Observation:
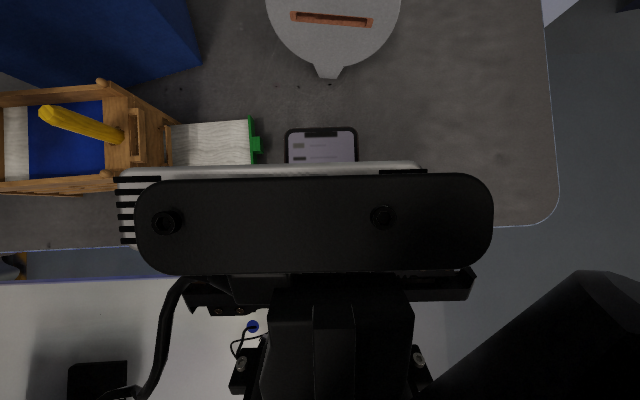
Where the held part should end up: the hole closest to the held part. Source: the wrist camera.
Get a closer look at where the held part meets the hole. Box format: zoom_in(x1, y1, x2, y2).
zoom_in(210, 0, 420, 210)
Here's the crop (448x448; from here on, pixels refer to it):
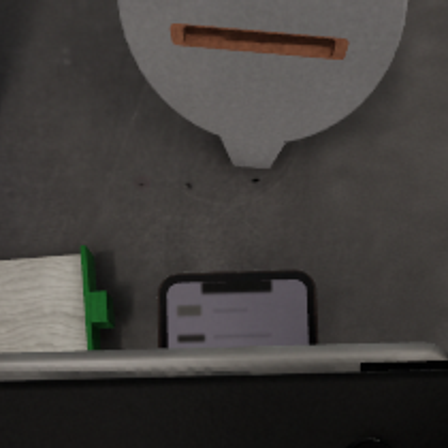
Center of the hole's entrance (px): x=258, y=42
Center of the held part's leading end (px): x=236, y=273
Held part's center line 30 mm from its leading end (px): x=237, y=331
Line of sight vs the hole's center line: 44°
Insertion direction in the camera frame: [0.09, -1.00, 0.04]
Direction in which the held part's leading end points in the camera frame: [-0.03, -1.00, 0.05]
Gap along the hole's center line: 127.4 mm
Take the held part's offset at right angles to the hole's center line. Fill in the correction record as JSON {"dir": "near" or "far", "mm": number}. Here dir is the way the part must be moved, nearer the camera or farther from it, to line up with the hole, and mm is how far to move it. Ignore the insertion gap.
{"dir": "far", "mm": 4.6}
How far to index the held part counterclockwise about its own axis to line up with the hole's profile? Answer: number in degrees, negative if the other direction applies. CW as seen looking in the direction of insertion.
-1
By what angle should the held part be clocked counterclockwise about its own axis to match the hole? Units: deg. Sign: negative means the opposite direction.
-1
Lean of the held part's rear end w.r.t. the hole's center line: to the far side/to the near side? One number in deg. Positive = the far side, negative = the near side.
-1
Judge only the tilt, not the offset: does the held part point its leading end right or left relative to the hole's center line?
Left
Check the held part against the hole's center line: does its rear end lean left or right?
Right
